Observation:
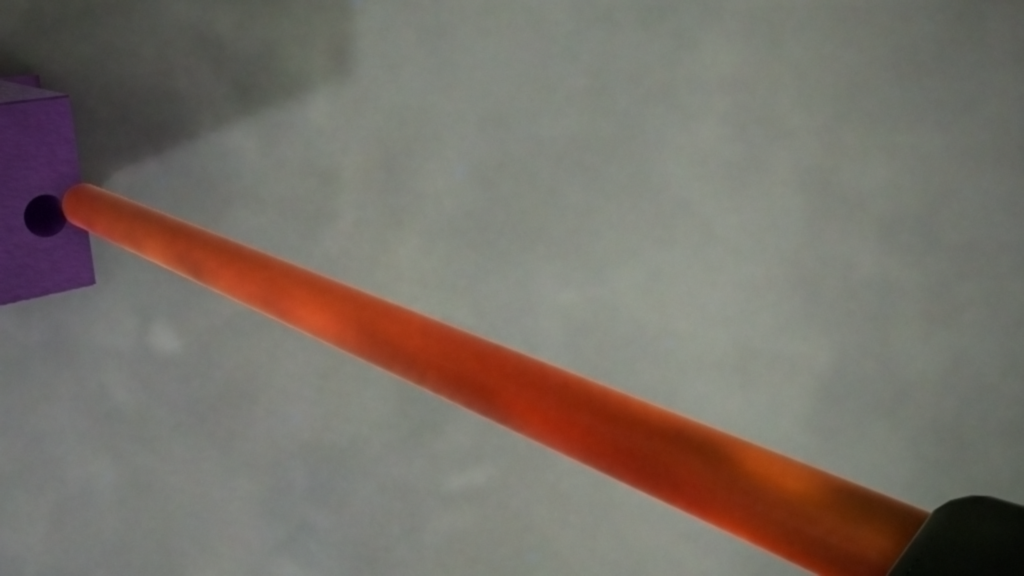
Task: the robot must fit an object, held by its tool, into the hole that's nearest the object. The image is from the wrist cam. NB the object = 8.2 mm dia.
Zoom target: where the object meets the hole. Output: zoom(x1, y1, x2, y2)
zoom(0, 80, 230, 310)
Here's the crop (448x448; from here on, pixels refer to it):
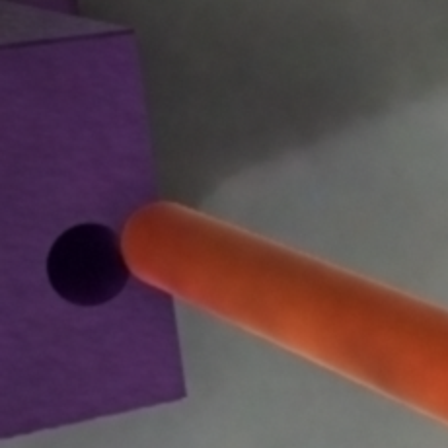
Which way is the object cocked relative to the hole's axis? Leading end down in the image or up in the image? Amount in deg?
up, 1°
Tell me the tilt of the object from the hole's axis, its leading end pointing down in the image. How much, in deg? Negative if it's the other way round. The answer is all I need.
-1
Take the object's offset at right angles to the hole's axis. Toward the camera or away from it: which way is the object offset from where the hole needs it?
Toward
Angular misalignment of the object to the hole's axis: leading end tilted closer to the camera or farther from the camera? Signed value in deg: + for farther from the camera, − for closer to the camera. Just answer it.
1
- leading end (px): (161, 242)
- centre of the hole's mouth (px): (89, 264)
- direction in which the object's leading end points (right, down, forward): [-0.63, -0.21, 0.75]
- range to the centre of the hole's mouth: 26.8 cm
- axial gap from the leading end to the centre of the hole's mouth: 25 mm
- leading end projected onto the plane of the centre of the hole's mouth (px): (71, 208)
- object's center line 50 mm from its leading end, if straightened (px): (399, 333)
